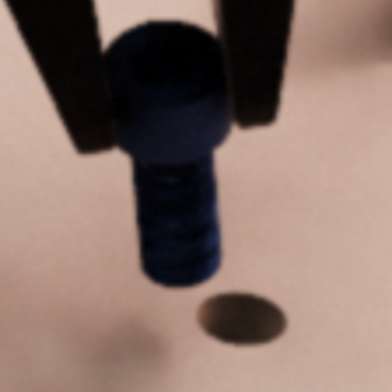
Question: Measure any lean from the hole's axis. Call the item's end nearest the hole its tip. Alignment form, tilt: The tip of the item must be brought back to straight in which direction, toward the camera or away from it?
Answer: The tip must be brought back 11.4° toward the camera.
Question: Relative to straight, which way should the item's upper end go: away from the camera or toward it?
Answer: Its upper end should go away from the camera.
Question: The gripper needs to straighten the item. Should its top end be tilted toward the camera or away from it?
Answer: away
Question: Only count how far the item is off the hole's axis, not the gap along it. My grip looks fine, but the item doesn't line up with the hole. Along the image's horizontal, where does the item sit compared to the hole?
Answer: To the left of it.
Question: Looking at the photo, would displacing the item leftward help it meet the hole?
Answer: No
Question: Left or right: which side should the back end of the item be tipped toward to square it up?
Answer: Right
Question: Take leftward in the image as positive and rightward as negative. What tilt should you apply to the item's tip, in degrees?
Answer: 7.7°
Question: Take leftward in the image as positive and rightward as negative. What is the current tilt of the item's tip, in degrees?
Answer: -7.7°
